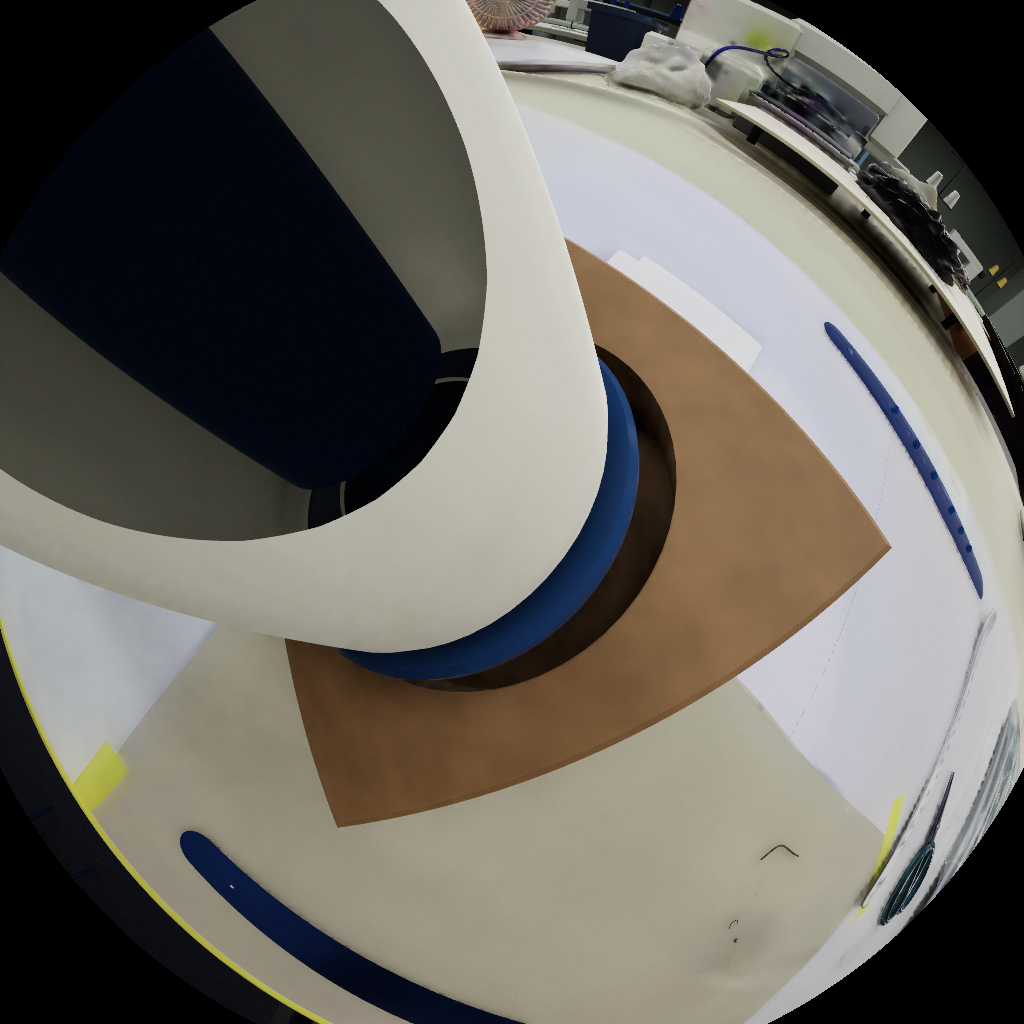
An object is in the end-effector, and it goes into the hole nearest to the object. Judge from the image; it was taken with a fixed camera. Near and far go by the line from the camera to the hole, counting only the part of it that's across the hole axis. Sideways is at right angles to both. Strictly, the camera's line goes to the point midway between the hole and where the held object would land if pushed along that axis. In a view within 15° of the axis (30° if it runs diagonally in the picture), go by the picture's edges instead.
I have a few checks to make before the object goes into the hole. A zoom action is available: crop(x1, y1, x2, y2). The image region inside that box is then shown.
crop(220, 300, 840, 920)
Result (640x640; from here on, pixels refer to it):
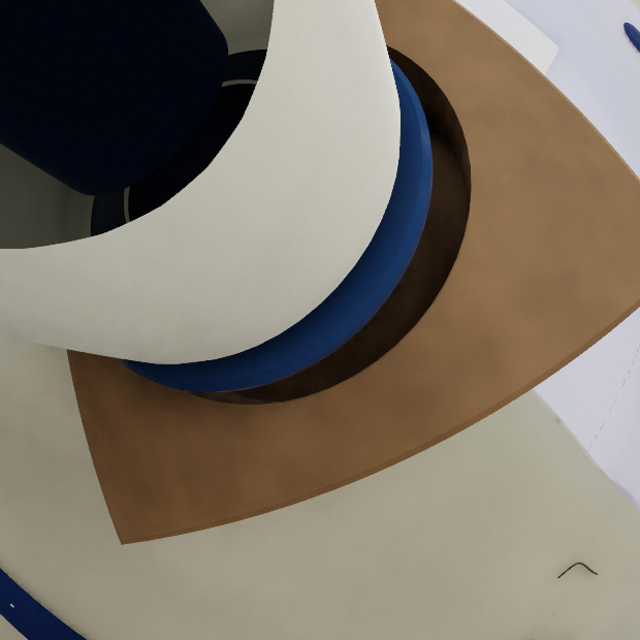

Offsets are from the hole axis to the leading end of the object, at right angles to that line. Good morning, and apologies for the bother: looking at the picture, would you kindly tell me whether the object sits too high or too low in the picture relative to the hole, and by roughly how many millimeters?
Too low, by 2.5 mm

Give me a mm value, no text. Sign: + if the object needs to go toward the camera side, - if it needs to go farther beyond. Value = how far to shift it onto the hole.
1.5

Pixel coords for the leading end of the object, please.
[222, 179]

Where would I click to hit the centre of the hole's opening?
[248, 181]

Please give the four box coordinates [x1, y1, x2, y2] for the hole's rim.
[95, 30, 469, 403]

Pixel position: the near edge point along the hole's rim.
[409, 331]

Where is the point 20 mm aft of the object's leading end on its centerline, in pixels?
[133, 96]

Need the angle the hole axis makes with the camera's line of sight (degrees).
39.1

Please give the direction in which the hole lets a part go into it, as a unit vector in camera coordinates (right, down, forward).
[0.34, 0.37, 0.86]

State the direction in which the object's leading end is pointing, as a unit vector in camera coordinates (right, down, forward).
[0.33, 0.38, 0.86]

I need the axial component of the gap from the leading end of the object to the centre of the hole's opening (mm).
2.7

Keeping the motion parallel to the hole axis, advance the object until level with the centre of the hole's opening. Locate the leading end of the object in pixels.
[231, 188]

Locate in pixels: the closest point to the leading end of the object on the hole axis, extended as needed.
[239, 172]
